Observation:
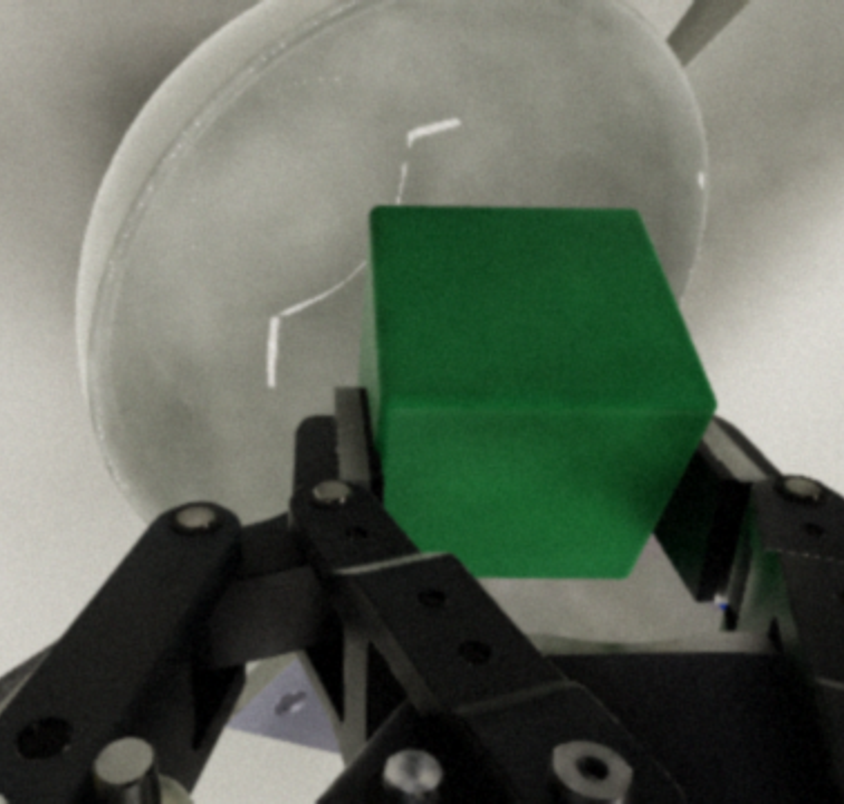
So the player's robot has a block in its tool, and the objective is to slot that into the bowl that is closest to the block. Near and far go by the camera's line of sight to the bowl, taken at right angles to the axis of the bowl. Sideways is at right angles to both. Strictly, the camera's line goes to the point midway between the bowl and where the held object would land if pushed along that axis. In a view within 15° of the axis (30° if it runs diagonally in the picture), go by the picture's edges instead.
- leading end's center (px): (484, 304)
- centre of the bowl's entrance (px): (427, 334)
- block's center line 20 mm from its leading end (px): (497, 375)
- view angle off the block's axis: 42 degrees
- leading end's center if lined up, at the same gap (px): (460, 370)
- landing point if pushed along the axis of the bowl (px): (448, 270)
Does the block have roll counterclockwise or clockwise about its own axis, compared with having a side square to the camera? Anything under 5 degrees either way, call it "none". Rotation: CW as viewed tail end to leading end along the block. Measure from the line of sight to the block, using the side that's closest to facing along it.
clockwise
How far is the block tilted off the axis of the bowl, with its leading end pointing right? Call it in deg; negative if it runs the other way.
23
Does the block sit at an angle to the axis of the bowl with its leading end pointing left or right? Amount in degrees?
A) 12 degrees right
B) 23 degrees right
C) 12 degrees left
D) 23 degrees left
B
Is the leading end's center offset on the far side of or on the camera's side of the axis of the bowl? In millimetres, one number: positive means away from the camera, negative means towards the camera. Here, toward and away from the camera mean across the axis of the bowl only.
-9.7
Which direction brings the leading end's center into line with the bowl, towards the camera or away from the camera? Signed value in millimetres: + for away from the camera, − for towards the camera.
9.7
